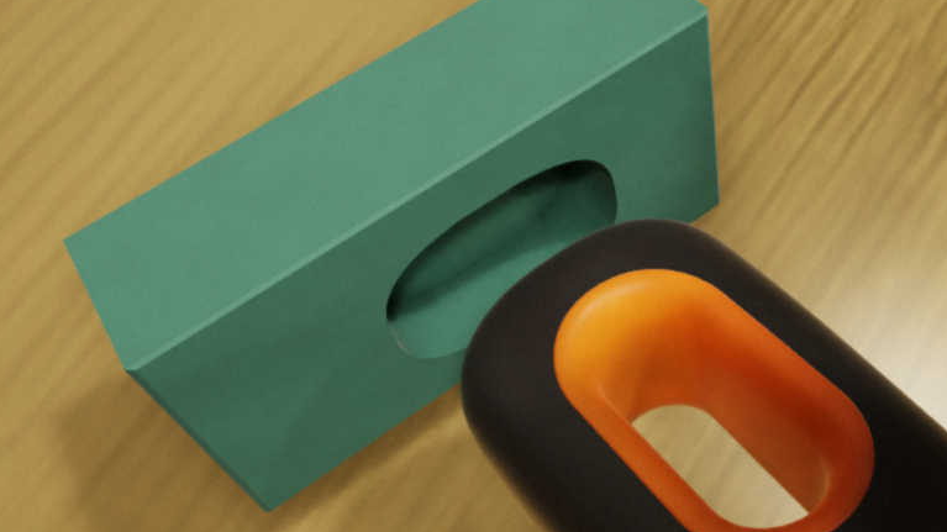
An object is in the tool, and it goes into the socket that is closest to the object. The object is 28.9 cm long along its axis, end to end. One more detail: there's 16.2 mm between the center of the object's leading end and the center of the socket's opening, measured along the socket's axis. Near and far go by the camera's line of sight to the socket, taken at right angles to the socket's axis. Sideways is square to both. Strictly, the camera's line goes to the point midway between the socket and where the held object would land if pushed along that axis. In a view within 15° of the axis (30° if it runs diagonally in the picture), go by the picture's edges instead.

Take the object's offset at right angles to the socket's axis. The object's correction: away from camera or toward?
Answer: Away from the camera.

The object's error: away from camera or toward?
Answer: Toward the camera.

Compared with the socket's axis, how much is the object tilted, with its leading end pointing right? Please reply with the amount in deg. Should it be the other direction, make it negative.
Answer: -1

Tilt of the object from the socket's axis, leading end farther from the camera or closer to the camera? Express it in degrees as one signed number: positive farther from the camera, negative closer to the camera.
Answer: 1
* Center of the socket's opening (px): [507, 260]
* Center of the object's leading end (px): [554, 291]
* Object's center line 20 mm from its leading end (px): [656, 401]
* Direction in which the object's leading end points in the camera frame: [-0.58, -0.57, 0.59]
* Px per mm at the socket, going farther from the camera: 4.1
